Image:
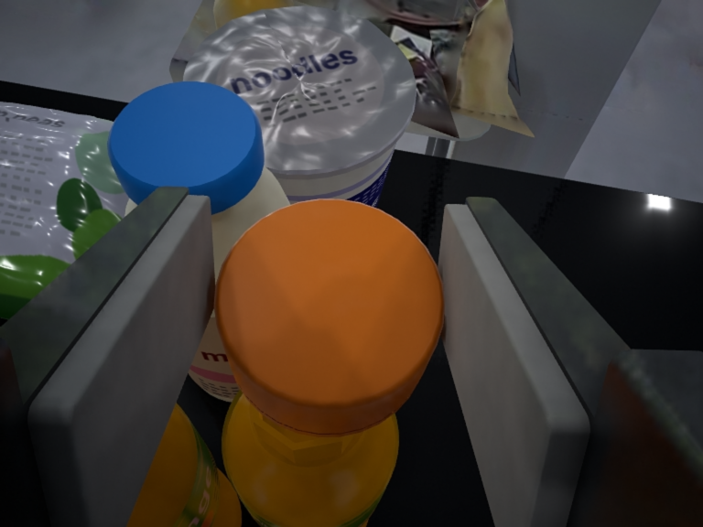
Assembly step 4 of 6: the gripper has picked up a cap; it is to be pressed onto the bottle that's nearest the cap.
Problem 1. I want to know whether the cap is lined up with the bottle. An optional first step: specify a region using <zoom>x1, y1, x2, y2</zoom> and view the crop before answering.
<zoom>130, 137, 520, 527</zoom>
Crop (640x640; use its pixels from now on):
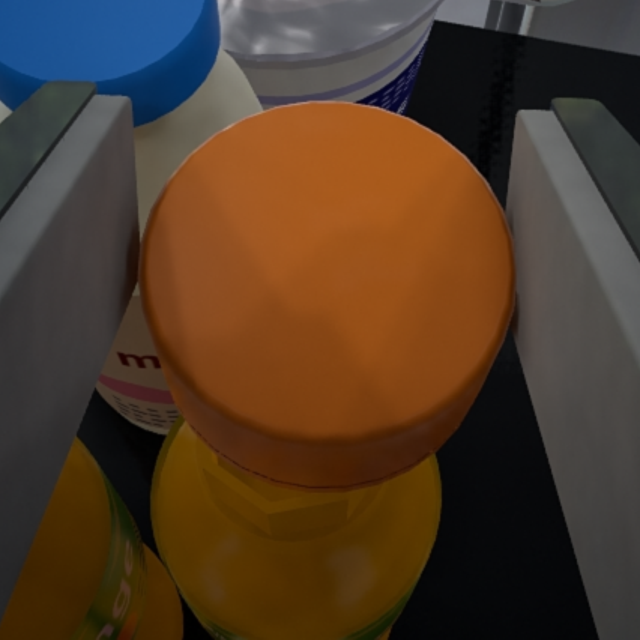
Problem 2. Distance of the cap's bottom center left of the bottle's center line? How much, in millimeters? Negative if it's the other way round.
-3.9
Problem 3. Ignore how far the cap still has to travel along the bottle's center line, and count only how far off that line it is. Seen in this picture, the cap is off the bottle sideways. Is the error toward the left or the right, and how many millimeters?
Toward the right, 3.9 mm
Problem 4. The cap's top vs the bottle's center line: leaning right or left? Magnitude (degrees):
Right, 0.6 degrees
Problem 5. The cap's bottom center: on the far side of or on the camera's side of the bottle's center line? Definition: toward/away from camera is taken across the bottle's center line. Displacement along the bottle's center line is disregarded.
Camera's side
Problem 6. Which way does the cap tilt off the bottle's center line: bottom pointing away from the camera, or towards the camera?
Away
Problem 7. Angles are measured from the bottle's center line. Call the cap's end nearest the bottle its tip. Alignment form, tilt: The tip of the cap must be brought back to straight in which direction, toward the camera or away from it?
The tip must be brought back 3.2° toward the camera.
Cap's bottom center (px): [325, 327]
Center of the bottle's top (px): [292, 411]
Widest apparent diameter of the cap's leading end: 326 px
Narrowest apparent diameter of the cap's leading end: 307 px
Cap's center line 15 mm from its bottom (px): [329, 266]
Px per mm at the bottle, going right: 7.6
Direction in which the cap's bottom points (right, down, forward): [-0.06, 0.46, 0.89]
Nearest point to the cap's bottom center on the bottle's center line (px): [286, 294]
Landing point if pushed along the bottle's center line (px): [322, 438]
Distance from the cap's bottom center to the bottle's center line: 5.4 mm
